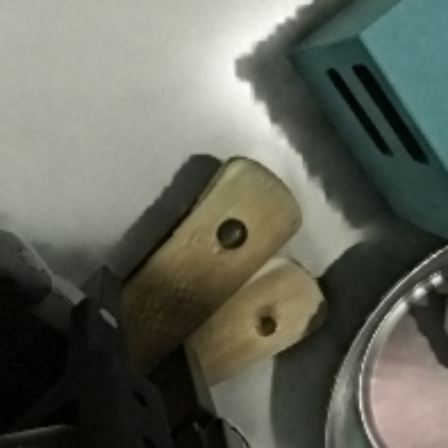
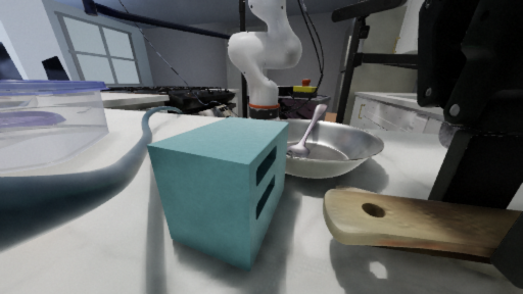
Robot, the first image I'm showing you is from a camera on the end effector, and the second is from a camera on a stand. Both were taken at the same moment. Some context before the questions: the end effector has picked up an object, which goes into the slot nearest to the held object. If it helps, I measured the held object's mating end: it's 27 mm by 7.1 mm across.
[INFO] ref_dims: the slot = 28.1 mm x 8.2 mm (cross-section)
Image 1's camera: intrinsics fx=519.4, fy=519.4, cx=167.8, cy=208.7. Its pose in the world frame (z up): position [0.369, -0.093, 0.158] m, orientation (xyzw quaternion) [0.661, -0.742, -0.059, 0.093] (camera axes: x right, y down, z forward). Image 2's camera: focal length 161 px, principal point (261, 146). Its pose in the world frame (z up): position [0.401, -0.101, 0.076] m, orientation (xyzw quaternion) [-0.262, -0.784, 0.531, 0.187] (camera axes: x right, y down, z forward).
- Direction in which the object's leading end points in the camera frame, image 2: [-0.98, -0.06, 0.21]
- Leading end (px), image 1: (278, 178)
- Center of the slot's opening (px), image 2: (266, 194)
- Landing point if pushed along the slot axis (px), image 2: (267, 196)
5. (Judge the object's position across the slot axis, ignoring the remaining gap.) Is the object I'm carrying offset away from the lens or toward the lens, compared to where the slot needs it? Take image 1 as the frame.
It's offset away from the lens.
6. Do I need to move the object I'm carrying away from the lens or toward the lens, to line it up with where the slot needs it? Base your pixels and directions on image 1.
I need to move it toward the lens.
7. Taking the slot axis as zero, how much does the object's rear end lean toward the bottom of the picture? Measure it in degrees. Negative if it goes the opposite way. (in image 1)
8
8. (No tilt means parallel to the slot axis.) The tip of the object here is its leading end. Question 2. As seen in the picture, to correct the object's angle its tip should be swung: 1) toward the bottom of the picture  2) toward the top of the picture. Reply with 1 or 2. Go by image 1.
1
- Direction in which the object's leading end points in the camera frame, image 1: [0.69, -0.72, -0.08]
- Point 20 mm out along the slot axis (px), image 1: (297, 161)
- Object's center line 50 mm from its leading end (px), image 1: (149, 310)
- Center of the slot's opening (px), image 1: (359, 113)
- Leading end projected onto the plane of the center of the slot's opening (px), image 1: (358, 116)
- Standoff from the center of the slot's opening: 2.60 cm
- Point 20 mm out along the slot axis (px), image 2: (309, 204)
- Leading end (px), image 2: (323, 210)
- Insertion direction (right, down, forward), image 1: [0.78, -0.62, -0.09]
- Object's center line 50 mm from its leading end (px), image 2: (463, 230)
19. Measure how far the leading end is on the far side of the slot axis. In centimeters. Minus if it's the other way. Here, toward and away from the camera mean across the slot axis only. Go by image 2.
0.25
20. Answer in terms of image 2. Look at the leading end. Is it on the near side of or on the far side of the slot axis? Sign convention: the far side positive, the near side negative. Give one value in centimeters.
0.25
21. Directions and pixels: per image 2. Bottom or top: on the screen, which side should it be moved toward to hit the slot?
top
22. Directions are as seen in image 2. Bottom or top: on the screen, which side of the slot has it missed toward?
bottom
